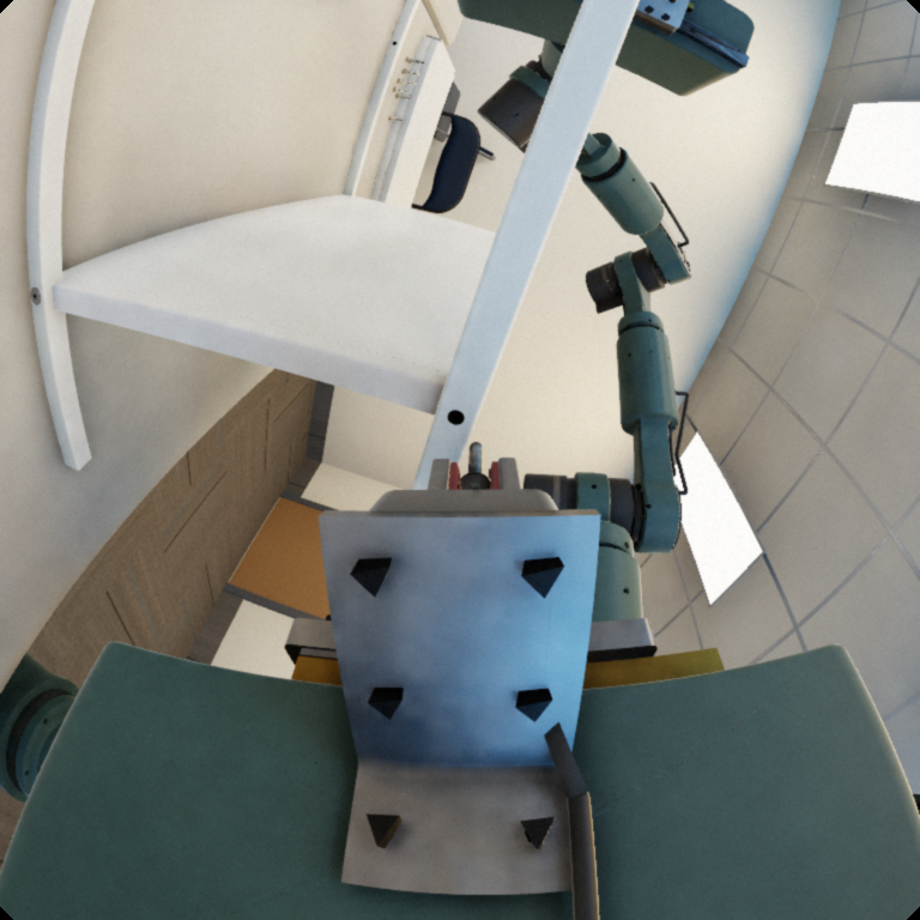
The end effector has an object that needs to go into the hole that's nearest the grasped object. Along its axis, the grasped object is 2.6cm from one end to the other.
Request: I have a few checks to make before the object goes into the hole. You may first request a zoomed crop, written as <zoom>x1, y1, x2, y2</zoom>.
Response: <zoom>420, 350, 570, 500</zoom>
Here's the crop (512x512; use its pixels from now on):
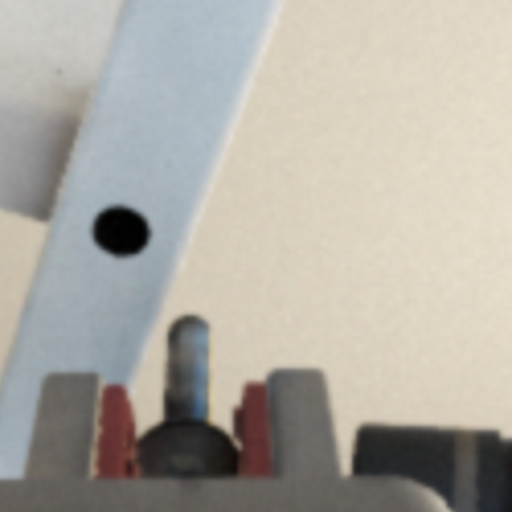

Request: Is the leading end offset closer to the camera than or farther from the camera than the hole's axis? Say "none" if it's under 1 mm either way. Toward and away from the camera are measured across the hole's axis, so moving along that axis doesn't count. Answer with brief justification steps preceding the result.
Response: Leading end at [189, 331], hole at [120, 231]
Gap along the axis ≈ 6.9 mm
Pushed straight in, it lands at [195, 296]
Its miss has a component of 50.2 px farther from the camera
Scale that way ≈ 7.74 px/mm
Offset = 50.2 / 7.74 = 6.5 mm
Final answer: farther

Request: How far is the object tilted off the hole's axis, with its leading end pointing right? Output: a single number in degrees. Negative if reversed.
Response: -3

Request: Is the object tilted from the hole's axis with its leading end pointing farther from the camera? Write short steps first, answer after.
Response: Leading end at [189, 331]
20 mm back along its center line: [186, 434]
If it were straight, that would be at [172, 448]
The difference has a component of 15.4 px closer to the camera
At about 8.17 px/mm, that's 15.4 / 8.17 = 1.9 mm
Its rear end leans asin(1.9 / 20) = 5° that way, so its leading end points farther from the camera
Final answer: yes
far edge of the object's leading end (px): [186, 351]
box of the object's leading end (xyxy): [167, 312, 212, 351]
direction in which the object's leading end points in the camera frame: [0.05, -0.51, 0.86]
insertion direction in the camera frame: [0.11, -0.58, 0.81]
